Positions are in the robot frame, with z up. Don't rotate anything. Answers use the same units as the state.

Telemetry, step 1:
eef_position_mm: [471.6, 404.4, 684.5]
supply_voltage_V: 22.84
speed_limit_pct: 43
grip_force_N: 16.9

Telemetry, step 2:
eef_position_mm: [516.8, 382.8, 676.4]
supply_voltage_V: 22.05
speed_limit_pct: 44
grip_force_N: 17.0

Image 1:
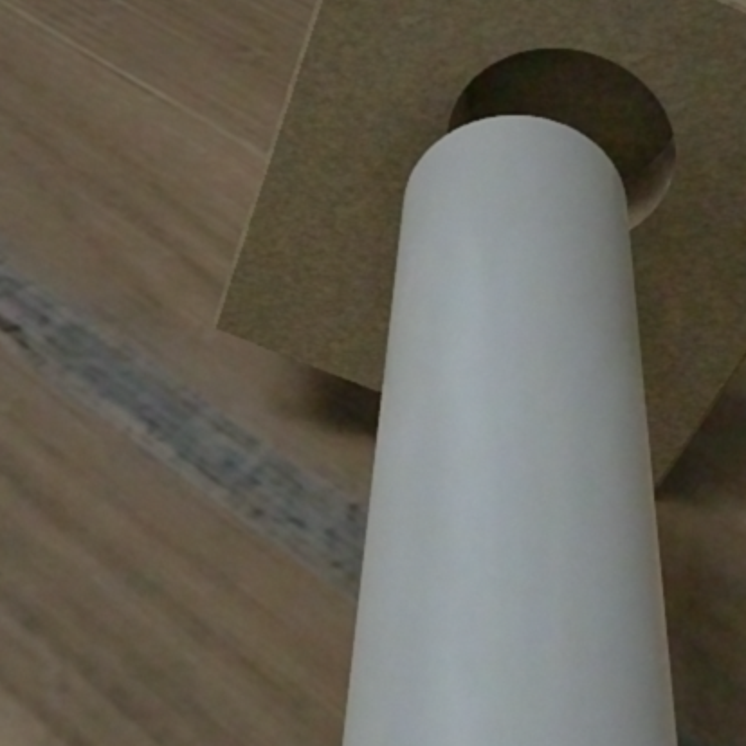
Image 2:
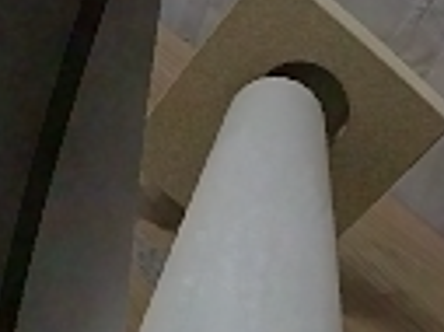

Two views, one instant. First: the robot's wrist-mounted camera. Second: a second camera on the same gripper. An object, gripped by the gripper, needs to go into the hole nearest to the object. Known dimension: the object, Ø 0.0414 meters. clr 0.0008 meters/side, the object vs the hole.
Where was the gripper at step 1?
[471.6, 404.4, 684.5]
